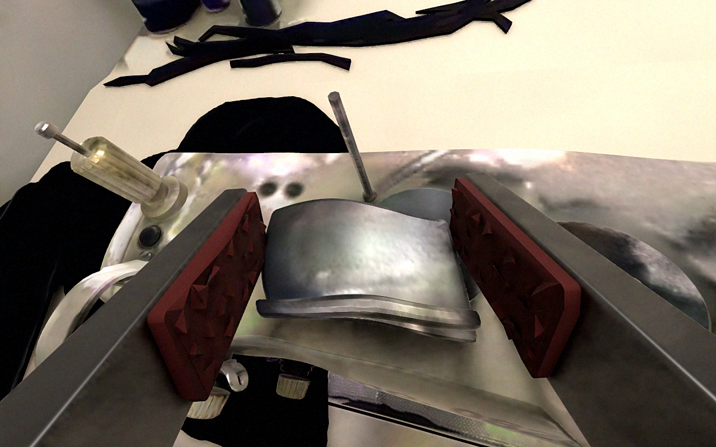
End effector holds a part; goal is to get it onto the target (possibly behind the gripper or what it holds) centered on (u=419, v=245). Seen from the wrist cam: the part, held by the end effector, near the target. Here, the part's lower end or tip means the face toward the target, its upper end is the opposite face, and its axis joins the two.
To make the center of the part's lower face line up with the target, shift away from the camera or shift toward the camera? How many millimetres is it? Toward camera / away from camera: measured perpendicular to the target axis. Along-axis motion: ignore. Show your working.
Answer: Lower end at [363, 260], target at [419, 245]
Gap along the axis ≈ 14.4 mm
Pushed straight on, it lands at [374, 274]
Its miss has a component of 11.1 px toward the camera
Scale that way ≈ 3.35 px/mm
Offset = 11.1 / 3.35 = 3.3 mm
Answer: Away, 3.3 mm

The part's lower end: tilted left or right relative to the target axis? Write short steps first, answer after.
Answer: Lower end at [363, 260]
10 mm back along its center line: [363, 242]
If it were straight, that would be at [354, 246]
The difference has a component of 10.0 px right
At about 4.64 px/mm, that's 10.0 / 4.64 = 2.2 mm
Its upper end leans asin(2.2 / 10) = 13° that way, so its lower end points left
Answer: Left

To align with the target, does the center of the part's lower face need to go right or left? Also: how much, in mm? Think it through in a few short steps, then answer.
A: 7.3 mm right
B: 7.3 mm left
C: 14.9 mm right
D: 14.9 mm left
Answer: Lower end at [363, 260], target at [419, 245]
Gap along the axis ≈ 14.4 mm
Pushed straight on, it lands at [374, 274]
Its miss has a component of 52.0 px left
Scale that way ≈ 3.48 px/mm
Offset = 52.0 / 3.48 = 14.9 mm
Answer: C

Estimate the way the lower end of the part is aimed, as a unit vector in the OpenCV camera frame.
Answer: [0.03, 0.49, 0.87]
